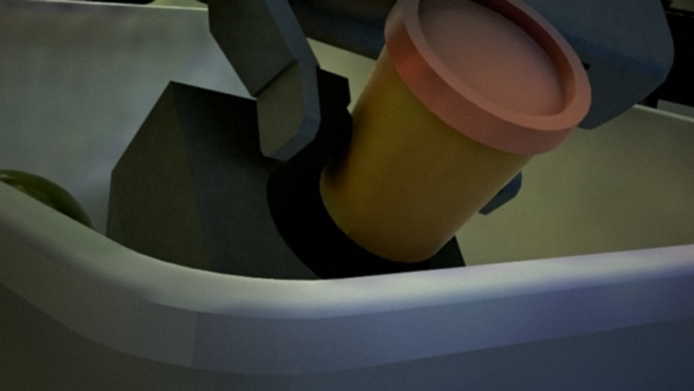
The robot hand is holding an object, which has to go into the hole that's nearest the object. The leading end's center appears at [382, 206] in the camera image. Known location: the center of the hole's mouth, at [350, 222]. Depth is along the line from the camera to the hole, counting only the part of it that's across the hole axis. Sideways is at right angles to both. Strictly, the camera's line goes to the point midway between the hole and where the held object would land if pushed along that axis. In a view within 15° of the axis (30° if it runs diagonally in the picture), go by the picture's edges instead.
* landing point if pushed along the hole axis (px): [367, 224]
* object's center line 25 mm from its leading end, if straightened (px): [438, 141]
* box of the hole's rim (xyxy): [266, 148, 430, 301]

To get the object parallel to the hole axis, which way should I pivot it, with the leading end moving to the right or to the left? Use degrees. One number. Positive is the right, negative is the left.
-3

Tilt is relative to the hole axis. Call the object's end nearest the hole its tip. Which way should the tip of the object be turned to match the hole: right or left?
Left
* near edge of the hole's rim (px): [309, 269]
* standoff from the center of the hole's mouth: 7.2 mm
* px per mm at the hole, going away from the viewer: 2.5

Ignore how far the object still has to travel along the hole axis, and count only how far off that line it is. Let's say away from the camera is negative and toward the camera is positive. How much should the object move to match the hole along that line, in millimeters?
+3.8 mm

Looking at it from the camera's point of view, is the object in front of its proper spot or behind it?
behind
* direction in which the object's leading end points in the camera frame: [-0.45, 0.64, 0.62]
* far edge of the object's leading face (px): [409, 174]
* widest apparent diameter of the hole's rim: 190 px
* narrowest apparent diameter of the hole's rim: 117 px
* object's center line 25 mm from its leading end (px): [432, 138]

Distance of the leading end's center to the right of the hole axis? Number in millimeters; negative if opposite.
3.5

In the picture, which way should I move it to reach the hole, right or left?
left
